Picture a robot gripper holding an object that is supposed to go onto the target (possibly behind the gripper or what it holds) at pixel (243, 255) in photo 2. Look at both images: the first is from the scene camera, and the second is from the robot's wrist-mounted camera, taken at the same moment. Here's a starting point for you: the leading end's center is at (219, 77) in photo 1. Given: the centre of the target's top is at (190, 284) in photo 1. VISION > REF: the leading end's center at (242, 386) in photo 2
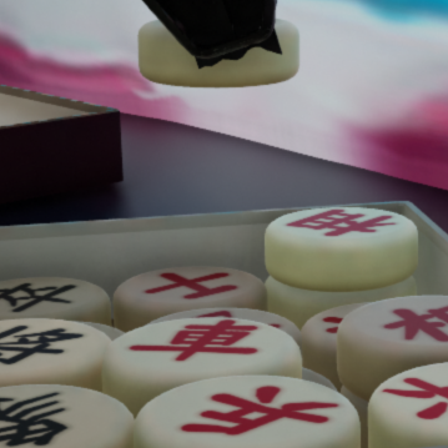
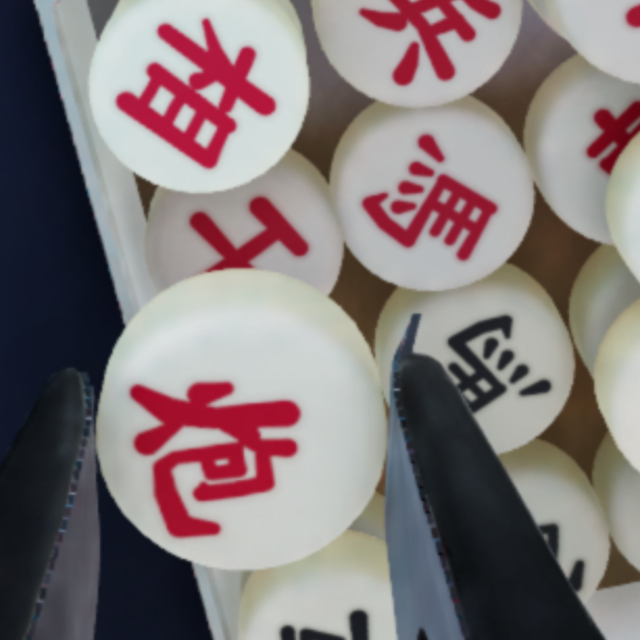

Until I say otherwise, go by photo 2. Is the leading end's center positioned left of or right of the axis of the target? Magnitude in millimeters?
Left, 0.1 mm
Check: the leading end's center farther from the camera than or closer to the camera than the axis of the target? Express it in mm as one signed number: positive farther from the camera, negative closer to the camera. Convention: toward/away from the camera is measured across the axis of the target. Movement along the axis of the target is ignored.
-6.2
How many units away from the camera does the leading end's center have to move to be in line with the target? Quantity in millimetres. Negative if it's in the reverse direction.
+6.2
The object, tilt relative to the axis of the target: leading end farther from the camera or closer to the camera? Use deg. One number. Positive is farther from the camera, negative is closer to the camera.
+1.0
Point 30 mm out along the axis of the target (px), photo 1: (183, 111)
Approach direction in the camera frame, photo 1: [0.02, 0.97, 0.25]
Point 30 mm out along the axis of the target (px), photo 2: (243, 405)
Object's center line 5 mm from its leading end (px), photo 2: (241, 419)
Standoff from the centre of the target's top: 35.6 mm
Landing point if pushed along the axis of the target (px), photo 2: (242, 211)
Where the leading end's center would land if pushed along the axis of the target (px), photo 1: (226, 283)
